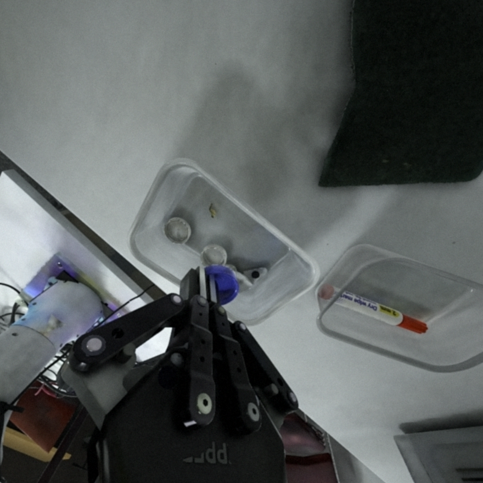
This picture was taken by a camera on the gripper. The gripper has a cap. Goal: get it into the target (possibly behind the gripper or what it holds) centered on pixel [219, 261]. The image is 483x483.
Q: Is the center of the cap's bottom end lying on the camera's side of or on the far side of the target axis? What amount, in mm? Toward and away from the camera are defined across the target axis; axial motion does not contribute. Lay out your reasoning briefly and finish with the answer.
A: Leading end at (214, 282), target at (219, 261)
Gap along the axis ≈ 18.3 mm
Pushed straight in, it lands at (217, 271)
Its miss has a component of 9.8 px away from the camera
Scale that way ≈ 0.85 px/mm
Offset = 9.8 / 0.85 = 11.5 mm
Answer: 11.5 mm to the far side

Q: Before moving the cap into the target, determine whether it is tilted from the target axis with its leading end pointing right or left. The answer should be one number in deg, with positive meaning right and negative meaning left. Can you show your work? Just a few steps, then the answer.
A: Leading end at (214, 282)
10 mm back along its center line: (215, 289)
If it were straight, that would be at (213, 289)
The difference has a component of 2.7 px right
At about 1.15 px/mm, that's 2.7 / 1.15 = 2.3 mm
Its back end leans asin(2.3 / 10) = 13° that way, so its leading end points left
Answer: -13

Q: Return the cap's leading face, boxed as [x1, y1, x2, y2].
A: [193, 264, 236, 297]

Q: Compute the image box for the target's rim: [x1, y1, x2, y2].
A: [123, 150, 327, 329]

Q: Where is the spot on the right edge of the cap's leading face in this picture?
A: (235, 284)

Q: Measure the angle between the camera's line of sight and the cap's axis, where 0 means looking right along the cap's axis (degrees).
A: 42
